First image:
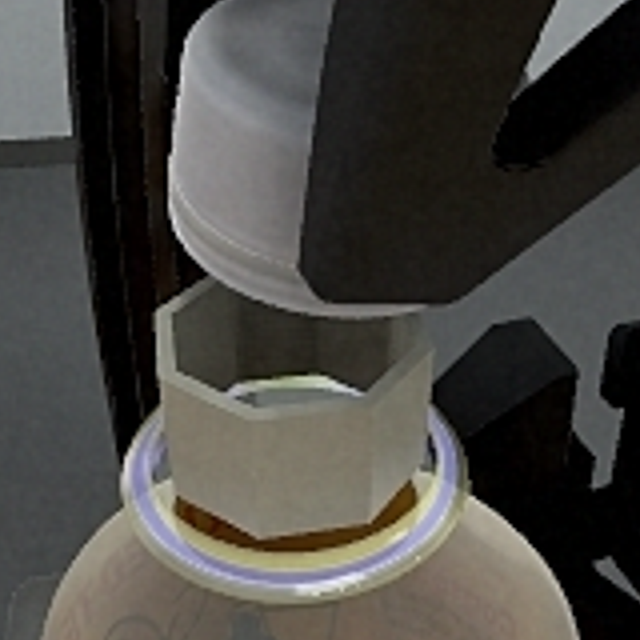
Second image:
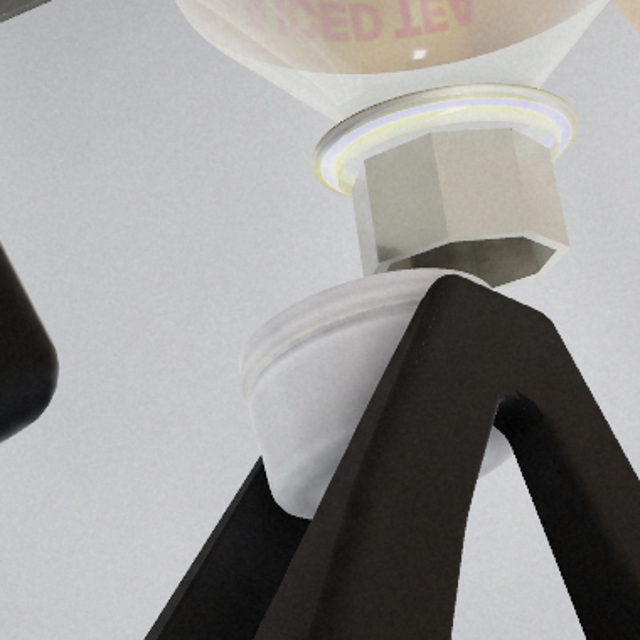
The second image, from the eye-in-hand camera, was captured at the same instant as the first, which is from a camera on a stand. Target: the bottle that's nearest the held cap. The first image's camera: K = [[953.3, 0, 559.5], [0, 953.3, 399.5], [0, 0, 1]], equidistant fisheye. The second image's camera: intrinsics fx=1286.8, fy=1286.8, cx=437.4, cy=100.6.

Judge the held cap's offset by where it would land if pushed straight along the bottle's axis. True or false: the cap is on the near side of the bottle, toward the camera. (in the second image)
False
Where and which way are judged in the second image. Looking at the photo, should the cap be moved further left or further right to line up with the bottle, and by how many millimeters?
Further right, 12 mm
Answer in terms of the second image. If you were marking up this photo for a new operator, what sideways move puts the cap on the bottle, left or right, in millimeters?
Right, 12 mm
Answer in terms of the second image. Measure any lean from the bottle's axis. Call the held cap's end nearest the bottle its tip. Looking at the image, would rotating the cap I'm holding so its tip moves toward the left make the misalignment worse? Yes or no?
Yes
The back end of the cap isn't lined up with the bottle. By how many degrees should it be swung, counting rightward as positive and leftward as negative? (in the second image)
-7°
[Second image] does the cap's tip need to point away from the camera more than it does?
no
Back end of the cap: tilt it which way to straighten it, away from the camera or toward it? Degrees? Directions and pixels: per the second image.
Away from the camera, 9°
